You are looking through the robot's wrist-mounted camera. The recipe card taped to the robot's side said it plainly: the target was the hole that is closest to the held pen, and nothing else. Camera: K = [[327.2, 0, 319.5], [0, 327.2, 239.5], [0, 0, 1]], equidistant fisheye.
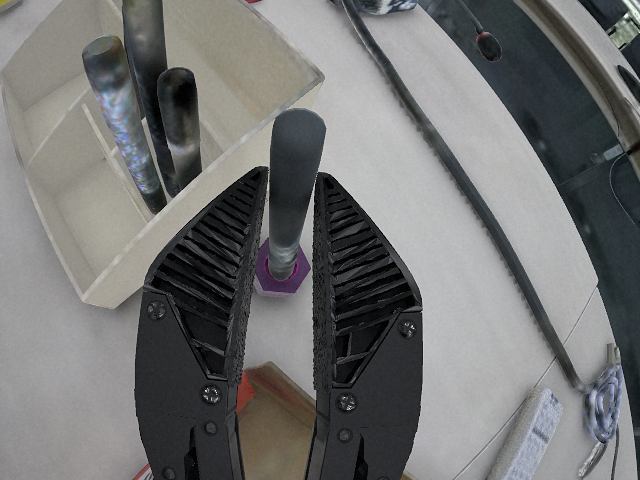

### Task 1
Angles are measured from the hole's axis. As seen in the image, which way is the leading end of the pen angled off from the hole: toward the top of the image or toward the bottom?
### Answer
bottom
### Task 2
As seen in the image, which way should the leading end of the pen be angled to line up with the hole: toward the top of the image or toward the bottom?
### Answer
top
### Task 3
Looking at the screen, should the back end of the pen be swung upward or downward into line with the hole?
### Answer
downward
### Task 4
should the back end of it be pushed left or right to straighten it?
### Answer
right
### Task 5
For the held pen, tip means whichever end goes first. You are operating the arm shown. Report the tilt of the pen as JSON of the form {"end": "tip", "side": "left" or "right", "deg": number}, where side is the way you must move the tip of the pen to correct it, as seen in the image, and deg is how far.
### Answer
{"end": "tip", "side": "left", "deg": 8}
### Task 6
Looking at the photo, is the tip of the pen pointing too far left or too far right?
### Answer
It's pointing too far right.
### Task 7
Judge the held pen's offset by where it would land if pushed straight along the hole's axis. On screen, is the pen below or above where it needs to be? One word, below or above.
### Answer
below
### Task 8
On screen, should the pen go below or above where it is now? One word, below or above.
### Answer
above
